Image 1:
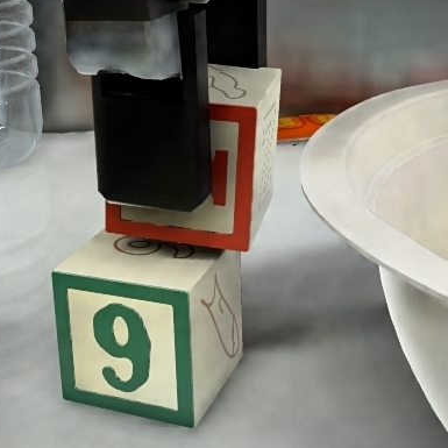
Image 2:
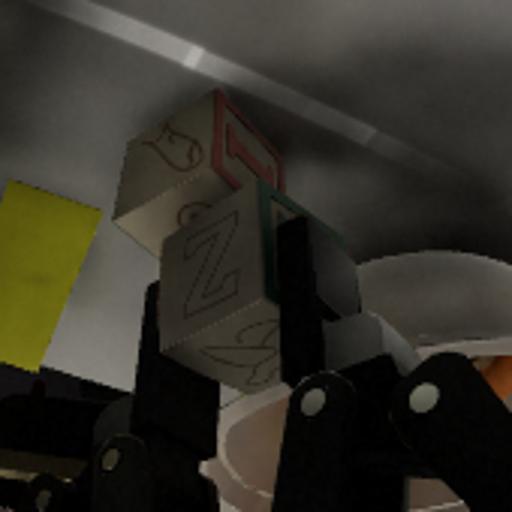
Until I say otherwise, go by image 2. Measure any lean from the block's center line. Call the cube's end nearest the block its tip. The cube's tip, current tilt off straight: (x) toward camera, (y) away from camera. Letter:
x
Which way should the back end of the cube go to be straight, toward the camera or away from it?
Toward the camera, by 4.1°.
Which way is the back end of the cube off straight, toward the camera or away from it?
Away from the camera, by 4.1°.
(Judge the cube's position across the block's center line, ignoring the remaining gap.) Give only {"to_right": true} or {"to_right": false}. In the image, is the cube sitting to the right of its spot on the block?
{"to_right": true}
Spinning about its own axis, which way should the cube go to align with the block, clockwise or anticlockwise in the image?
It should go clockwise.
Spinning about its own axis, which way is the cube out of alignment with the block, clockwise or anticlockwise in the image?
It's out anticlockwise.
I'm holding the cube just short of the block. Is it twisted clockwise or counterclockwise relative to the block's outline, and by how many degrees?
Counterclockwise, 7.8 degrees.
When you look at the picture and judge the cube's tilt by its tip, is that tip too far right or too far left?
The tip is too far left.
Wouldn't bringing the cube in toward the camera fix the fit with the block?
No
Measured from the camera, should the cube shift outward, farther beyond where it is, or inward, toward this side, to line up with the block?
Outward
